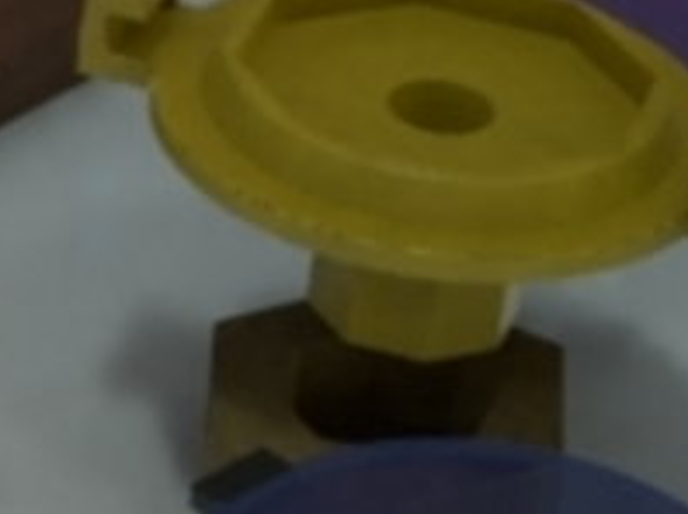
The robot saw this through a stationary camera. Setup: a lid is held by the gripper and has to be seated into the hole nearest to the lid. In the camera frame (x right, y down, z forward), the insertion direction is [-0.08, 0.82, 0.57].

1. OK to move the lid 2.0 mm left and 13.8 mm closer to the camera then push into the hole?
Not yet. Tilt the lid's tail end 3 degrees left and 4 degrees closer to the camera, pivoting on its leading end. Then make that move, and guide it straight in.
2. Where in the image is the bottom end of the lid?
(411, 305)
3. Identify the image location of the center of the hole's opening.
(387, 389)
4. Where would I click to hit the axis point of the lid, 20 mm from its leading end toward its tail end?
(433, 162)
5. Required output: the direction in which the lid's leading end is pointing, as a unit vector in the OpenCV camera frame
[-0.13, 0.85, 0.51]
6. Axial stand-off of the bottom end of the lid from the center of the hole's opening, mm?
2.9 mm
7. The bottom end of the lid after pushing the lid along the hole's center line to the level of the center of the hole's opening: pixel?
(409, 325)
